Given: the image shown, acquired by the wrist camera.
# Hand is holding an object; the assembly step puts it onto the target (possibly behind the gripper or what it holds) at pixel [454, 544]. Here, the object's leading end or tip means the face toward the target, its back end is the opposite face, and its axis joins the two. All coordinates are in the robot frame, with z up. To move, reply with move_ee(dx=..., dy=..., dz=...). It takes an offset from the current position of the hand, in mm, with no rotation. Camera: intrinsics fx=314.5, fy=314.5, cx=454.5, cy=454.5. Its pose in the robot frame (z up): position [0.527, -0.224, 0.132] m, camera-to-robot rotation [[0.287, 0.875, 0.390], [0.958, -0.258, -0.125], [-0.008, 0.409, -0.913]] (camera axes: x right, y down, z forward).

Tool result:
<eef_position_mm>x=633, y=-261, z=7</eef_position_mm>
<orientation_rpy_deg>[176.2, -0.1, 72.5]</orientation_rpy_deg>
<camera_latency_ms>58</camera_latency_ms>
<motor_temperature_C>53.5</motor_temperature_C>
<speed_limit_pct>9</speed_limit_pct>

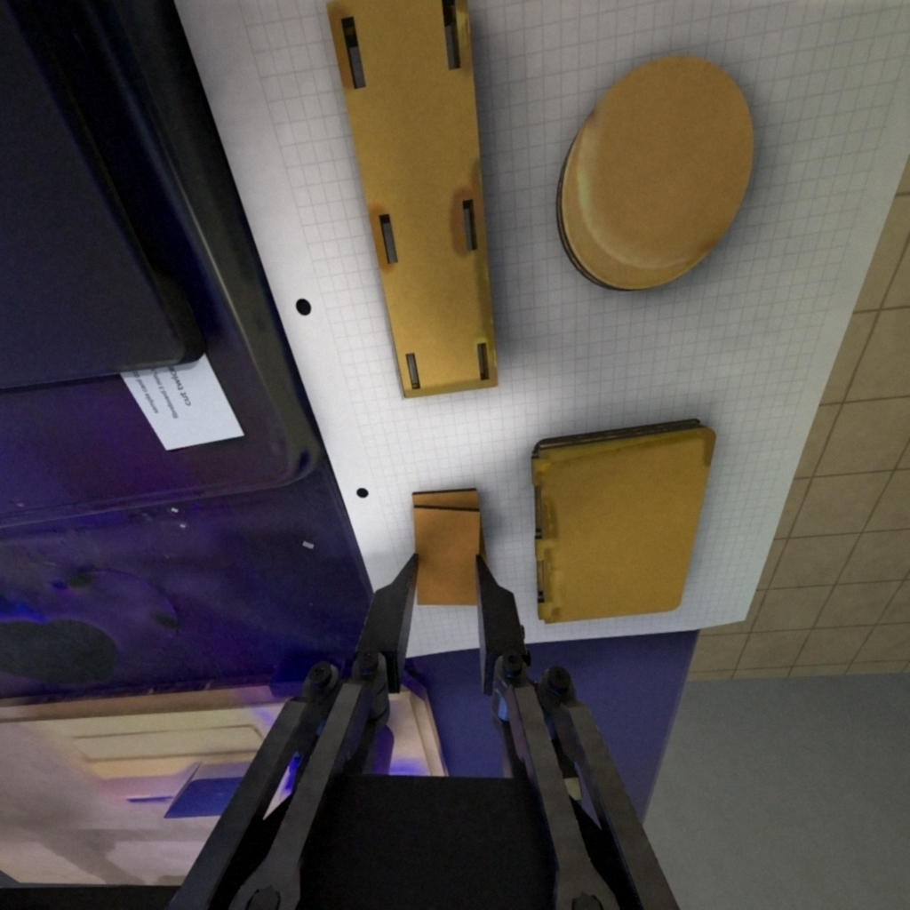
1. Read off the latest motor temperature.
53.5 C
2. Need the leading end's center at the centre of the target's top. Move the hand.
move_ee(dx=-6, dy=5, dz=-1)
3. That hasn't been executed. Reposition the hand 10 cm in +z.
move_ee(dx=0, dy=0, dz=100)
